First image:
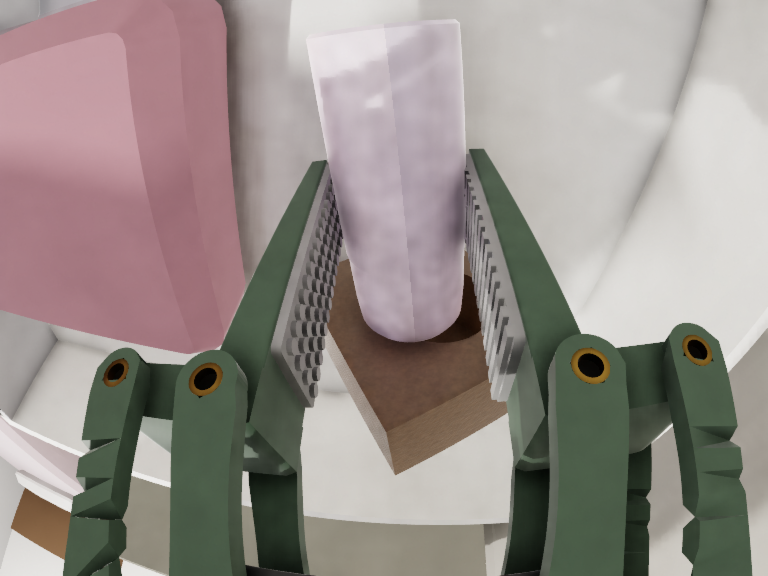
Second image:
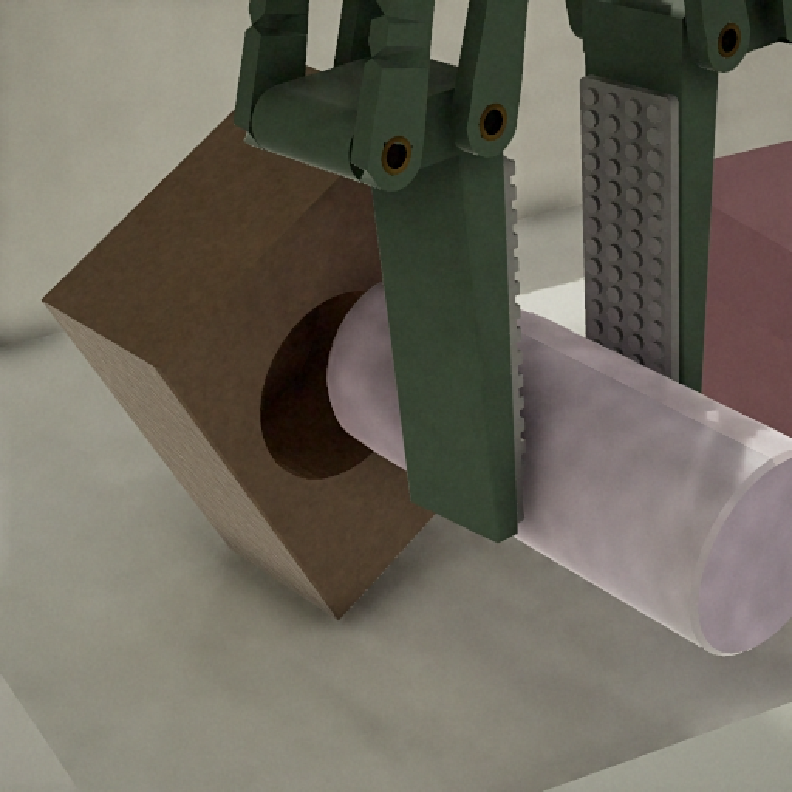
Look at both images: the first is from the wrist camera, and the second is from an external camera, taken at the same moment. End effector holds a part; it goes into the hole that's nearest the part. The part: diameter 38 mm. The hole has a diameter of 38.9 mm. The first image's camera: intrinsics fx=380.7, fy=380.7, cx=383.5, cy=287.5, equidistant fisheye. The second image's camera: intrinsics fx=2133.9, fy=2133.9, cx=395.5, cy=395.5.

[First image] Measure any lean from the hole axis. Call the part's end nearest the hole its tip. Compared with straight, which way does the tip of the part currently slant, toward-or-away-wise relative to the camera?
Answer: Toward the camera
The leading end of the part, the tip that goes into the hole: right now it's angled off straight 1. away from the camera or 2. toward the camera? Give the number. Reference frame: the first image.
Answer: 2
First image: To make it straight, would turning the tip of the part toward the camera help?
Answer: No
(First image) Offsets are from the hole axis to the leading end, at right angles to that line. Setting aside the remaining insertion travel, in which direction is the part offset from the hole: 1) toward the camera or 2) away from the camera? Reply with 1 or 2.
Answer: 1
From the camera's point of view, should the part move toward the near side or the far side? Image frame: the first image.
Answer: Toward the far side.
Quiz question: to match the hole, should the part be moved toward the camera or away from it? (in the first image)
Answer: Away from it
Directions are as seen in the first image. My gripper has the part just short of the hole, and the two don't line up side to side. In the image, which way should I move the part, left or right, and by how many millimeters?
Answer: Right, 11 mm
